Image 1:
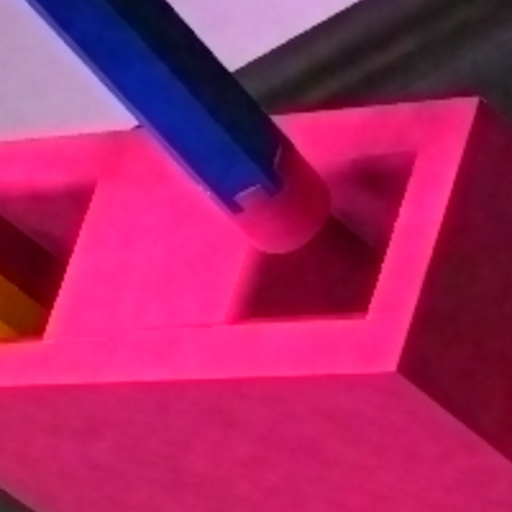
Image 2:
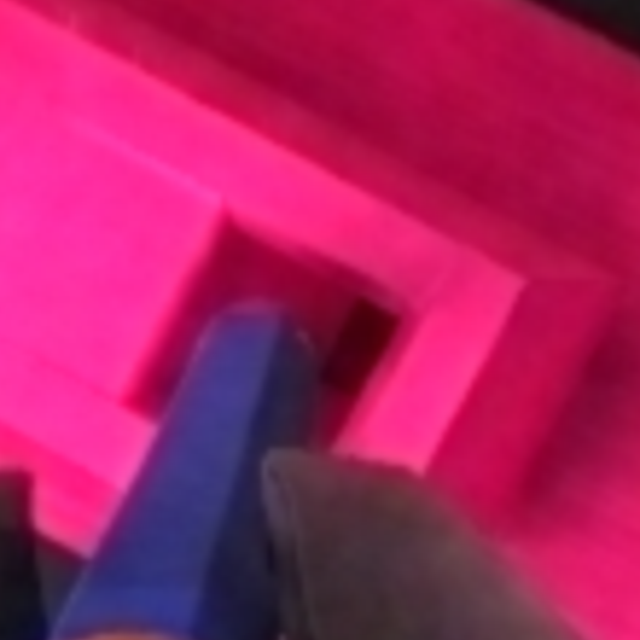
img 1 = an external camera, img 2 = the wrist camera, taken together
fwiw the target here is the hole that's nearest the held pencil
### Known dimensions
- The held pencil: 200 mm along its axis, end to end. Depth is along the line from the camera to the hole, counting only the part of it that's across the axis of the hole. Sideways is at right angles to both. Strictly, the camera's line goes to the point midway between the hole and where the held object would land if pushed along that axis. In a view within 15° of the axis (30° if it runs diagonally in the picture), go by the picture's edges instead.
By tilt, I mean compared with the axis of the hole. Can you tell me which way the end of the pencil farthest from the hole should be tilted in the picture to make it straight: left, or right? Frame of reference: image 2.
Left
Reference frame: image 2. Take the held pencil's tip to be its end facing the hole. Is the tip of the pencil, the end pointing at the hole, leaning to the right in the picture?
No
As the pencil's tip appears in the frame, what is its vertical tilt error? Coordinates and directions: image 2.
Tip tilted up
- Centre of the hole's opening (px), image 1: (320, 238)
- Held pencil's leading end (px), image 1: (292, 216)
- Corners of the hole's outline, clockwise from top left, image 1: (278, 165), (413, 154), (363, 314), (227, 321)
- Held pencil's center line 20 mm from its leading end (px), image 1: (207, 122)
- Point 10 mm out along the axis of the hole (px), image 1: (265, 194)
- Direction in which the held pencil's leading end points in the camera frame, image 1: [0.45, 0.53, 0.72]
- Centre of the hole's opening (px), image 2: (270, 356)
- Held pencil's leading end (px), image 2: (258, 357)
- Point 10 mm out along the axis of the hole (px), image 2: (248, 358)
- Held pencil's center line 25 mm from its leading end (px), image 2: (249, 385)
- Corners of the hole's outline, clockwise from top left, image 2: (226, 204), (421, 311), (314, 509), (122, 400)
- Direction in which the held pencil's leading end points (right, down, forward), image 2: [0.08, -0.10, 0.99]
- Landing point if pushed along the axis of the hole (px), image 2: (269, 357)
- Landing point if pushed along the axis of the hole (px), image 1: (319, 238)
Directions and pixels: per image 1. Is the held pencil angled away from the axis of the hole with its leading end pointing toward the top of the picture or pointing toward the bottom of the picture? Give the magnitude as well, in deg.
6° down
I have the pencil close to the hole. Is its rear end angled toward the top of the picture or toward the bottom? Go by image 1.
Top
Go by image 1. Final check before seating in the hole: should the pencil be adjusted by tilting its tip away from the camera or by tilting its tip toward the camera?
It should be adjusted by tilting its tip 9° toward the camera.
